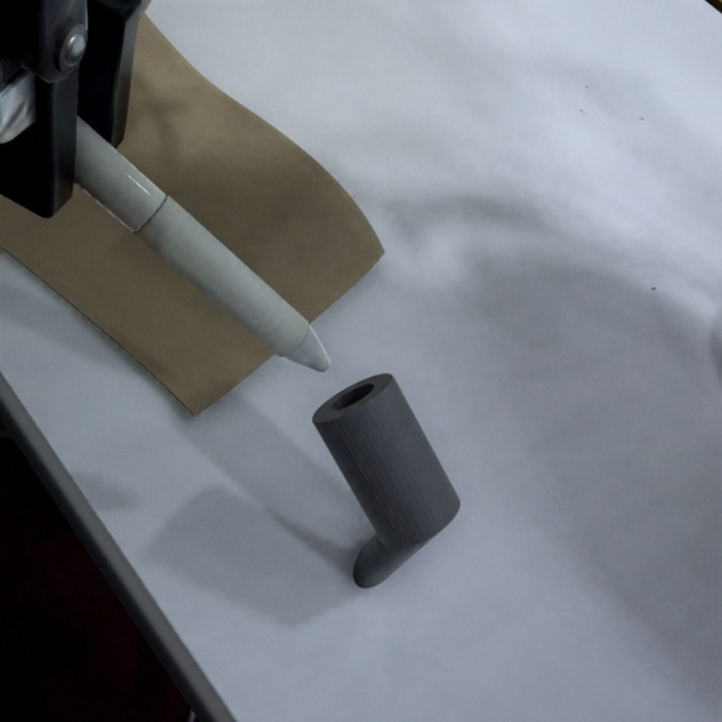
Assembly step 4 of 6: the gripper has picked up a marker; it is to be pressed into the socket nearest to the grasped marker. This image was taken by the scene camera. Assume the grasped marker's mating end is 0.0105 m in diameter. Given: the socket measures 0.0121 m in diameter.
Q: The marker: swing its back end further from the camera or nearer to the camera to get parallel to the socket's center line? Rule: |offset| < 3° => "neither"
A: Further
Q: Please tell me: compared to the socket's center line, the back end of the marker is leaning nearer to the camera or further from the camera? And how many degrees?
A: 16° nearer
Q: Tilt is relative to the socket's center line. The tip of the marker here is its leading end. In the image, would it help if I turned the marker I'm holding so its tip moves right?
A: No
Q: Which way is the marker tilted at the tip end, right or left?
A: Right
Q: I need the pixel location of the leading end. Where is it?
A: (325, 367)
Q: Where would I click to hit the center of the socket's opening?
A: (352, 397)
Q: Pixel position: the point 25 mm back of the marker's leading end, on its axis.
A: (248, 299)
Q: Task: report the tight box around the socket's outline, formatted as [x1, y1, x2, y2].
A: [330, 383, 374, 410]
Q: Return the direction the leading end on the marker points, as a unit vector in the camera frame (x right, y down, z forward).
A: [0.66, 0.60, 0.46]
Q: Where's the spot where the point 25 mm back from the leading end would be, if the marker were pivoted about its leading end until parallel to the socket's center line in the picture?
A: (273, 273)
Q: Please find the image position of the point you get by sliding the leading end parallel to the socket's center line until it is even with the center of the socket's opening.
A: (345, 402)
